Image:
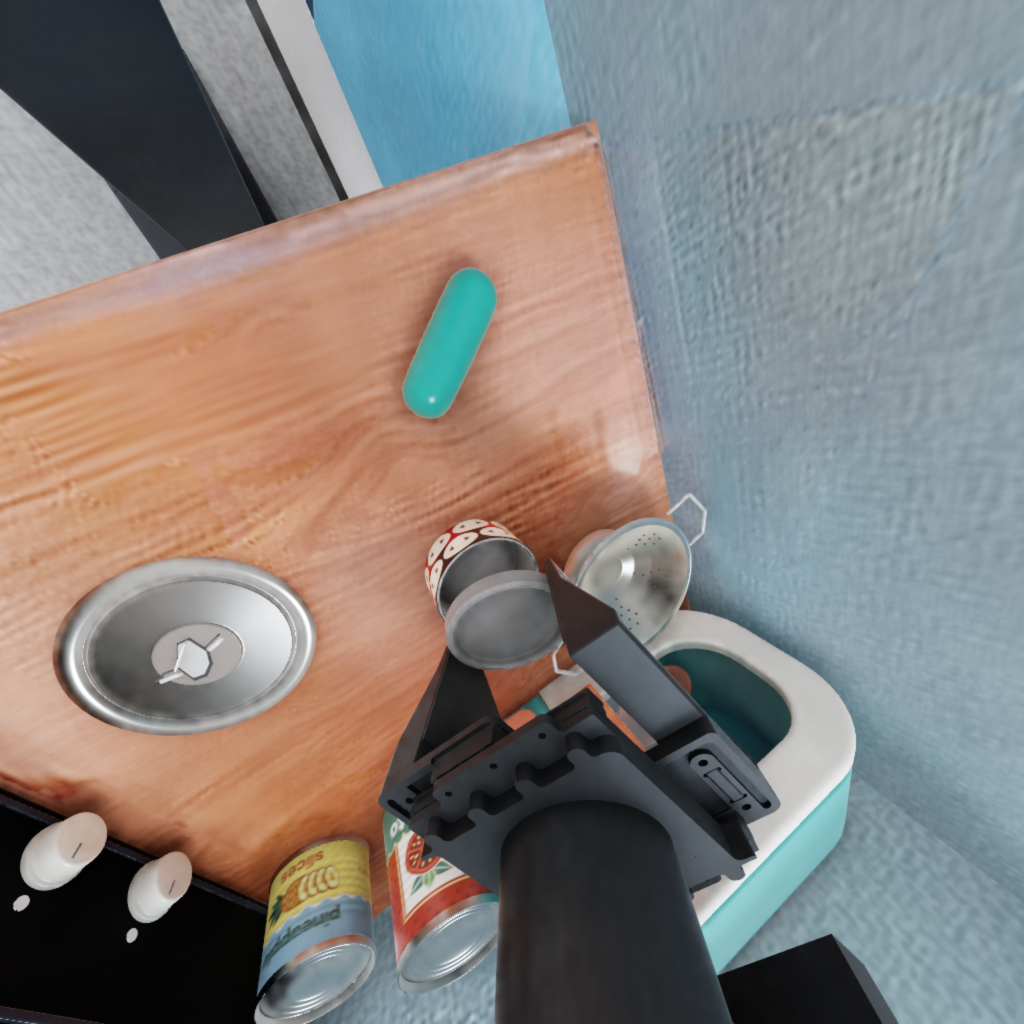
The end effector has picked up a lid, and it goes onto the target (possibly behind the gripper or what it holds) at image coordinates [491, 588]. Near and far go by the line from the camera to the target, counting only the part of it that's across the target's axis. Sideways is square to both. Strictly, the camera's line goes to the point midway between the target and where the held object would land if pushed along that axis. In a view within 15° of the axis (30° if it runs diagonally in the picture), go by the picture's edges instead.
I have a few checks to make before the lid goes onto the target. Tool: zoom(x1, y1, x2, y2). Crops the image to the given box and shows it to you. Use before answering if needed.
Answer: zoom(330, 480, 590, 740)
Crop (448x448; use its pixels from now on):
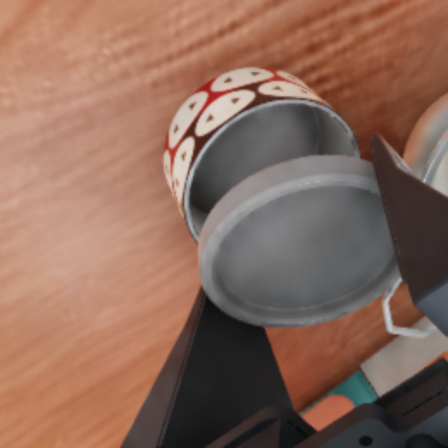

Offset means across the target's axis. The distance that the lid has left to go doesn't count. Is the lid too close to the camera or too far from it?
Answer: Too far

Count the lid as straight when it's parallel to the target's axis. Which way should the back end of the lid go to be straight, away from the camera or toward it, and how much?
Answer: Toward the camera, 7 degrees.

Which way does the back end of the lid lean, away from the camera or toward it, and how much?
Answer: Away from the camera, 7 degrees.

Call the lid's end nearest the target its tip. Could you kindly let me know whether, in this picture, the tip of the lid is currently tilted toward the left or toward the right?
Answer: The tip is tilted toward the right.

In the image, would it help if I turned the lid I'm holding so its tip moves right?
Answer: No
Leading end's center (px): (307, 235)
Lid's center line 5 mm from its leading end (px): (310, 248)
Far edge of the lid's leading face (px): (349, 287)
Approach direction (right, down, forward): [-0.41, -0.31, 0.86]
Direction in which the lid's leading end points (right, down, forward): [-0.21, -0.54, 0.81]
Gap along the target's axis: 19.3 mm
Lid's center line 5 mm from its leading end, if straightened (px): (313, 244)
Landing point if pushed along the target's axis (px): (284, 203)
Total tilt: 18°
